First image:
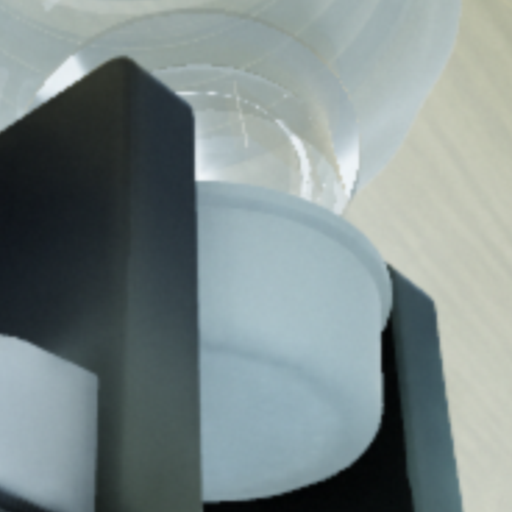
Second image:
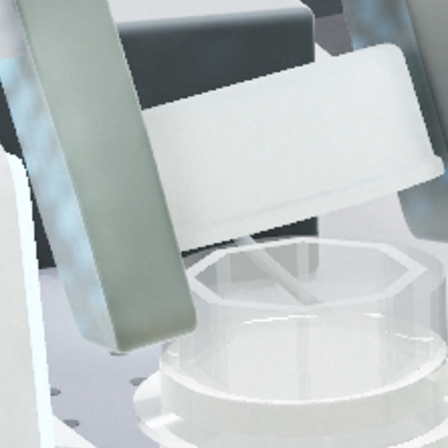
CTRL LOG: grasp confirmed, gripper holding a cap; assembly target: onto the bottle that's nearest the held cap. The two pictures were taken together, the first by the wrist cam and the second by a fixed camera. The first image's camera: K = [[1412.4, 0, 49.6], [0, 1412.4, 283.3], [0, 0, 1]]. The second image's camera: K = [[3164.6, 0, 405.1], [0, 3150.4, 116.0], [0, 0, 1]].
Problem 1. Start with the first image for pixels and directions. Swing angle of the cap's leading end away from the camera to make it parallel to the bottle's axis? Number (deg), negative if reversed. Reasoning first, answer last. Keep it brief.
If it were straight, the cap would be seen about 38° from end-on
It's seen about 56° from end-on
Its back end leans 56 - 38 = 18° further from the camera, so its leading end points nearer to the camera
Answer: 18
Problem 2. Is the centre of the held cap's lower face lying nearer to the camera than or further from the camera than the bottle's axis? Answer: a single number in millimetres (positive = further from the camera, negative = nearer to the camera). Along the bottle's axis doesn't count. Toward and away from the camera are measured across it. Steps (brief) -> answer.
The first image: leading end at [203, 293], bottle at [197, 245]
The second image: leading end at [290, 214], bottle at [301, 273]
Let g be the gap along the axis, d the offset away from the first image's camera, and s the offset to the right in the first image
s ≈ 0.0 mm
In the first image it looks 3.8 mm out along the axis: 0.59 g + 0.81 d = 3.8
In the second image it looks 5.1 mm out along the axis: 0.95 g + 0.1 d - 0.28 s = 5.1
Solving: g = 5.3 mm, d = 0.8 mm
Answer: 0.8
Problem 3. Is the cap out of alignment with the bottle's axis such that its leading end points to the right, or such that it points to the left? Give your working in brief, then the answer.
Leading end at [203, 293]
10 mm back along its center line: [200, 403]
If it were straight, that would be at [215, 376]
The difference has a component of 18.5 px to the left
At about 13.53 px/mm, that's 18.5 / 13.53 = 1.4 mm
Its back end leans asin(1.4 / 10) = 8° that way, so its leading end points to the right
Answer: right
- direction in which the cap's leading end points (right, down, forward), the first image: [0.08, -0.82, 0.56]
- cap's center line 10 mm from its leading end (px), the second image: [259, 104]
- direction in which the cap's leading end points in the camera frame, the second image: [0.27, 0.96, 0.03]
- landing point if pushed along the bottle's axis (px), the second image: [292, 272]
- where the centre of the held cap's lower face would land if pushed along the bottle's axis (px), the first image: [197, 253]
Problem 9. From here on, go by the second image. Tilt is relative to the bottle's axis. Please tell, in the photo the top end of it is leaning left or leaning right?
left
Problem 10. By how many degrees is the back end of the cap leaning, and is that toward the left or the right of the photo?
13°, toward the left.
